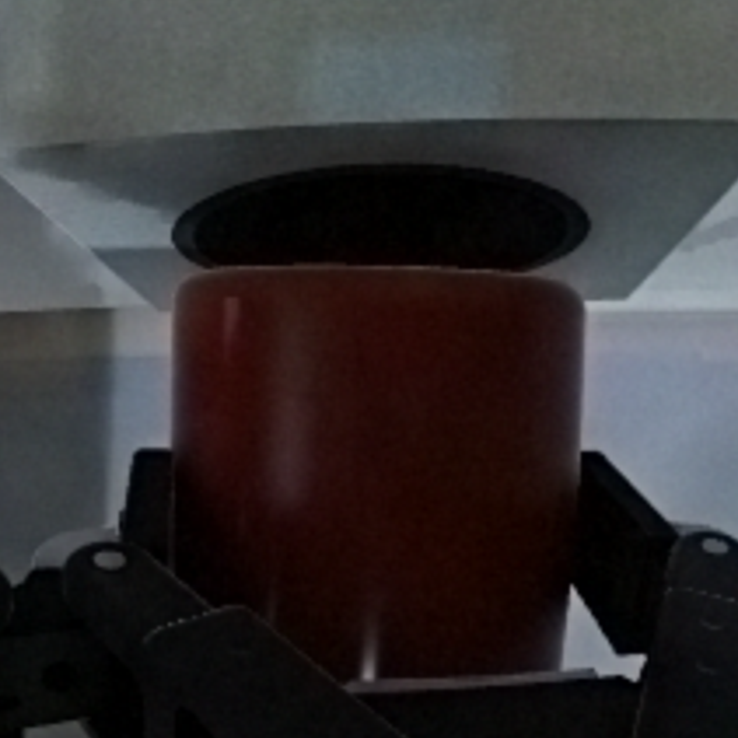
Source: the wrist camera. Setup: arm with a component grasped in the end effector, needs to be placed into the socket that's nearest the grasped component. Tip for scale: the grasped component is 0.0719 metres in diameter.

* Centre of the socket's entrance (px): [381, 241]
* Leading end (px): [379, 276]
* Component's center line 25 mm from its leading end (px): [376, 419]
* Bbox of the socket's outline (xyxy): [193, 173, 567, 287]
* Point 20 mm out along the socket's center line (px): [383, 341]
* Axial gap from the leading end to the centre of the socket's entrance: 11.7 mm
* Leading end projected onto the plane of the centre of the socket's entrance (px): [377, 212]

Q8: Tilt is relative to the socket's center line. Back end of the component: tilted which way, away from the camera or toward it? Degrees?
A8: Away from the camera, 12°

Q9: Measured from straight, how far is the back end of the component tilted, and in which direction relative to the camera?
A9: 12°, away from the camera

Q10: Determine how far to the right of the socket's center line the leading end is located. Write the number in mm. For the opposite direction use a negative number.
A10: -0.5

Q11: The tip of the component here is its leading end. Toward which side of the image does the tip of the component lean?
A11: Right

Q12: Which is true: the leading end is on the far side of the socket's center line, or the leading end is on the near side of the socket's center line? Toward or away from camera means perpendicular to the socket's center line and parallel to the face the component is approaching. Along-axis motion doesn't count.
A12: Near side
